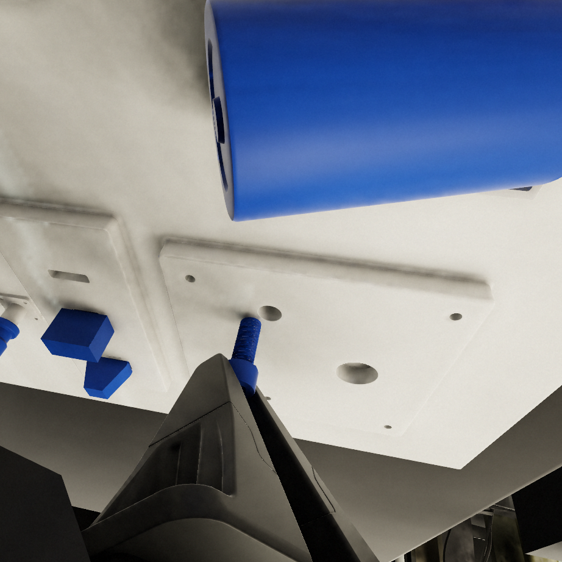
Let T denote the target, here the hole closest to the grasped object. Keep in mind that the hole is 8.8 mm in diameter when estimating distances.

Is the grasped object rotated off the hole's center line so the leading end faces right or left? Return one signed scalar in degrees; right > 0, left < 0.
-1
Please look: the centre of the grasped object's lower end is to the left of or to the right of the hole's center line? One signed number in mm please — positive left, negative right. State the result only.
6
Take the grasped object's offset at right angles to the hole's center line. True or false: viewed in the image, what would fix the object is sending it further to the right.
True
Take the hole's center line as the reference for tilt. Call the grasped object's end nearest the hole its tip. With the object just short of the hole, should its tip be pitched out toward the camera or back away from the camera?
Out toward the camera
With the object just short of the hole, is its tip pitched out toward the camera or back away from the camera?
Back away from the camera
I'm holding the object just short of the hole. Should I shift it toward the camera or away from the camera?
I should shift it toward the camera.
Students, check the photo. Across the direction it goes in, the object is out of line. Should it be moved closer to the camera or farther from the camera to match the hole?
Closer
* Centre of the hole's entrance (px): (269, 313)
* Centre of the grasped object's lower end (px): (251, 323)
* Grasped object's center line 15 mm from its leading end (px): (243, 356)
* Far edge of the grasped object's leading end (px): (249, 330)
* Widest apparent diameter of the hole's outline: 24 px
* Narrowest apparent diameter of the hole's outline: 14 px
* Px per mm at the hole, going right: 2.7
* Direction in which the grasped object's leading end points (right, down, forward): [0.16, -0.67, 0.73]
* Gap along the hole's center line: 2 mm
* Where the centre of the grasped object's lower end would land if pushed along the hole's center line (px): (251, 320)
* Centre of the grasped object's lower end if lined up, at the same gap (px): (268, 317)
